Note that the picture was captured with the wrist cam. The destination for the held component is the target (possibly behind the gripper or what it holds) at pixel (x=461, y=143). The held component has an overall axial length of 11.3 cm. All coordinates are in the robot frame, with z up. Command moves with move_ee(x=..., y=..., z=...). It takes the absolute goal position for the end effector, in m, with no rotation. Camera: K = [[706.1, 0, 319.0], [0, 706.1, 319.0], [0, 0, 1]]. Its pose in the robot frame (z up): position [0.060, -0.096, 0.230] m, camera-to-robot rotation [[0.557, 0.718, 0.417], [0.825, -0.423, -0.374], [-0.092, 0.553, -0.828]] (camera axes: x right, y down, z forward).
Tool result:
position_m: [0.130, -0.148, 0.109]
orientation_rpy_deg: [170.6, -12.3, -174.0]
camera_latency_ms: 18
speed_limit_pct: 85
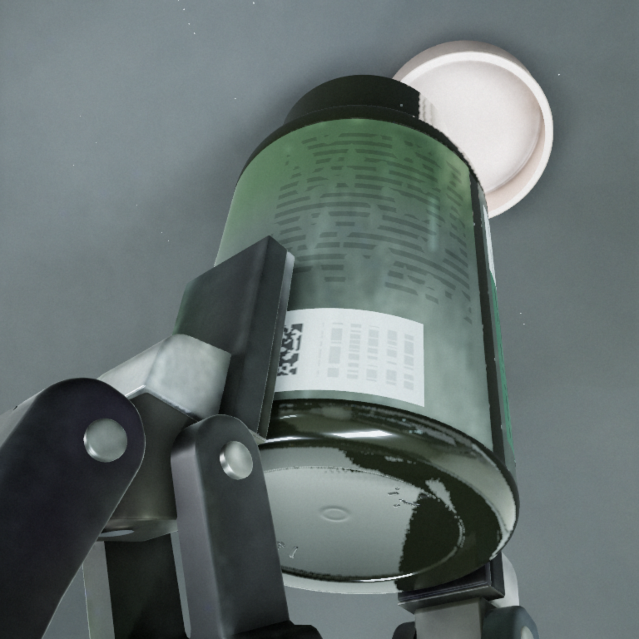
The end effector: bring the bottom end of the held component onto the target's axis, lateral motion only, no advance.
move_ee(x=0.149, y=-0.126, z=0.109)
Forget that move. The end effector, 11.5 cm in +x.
move_ee(x=0.245, y=-0.148, z=0.109)
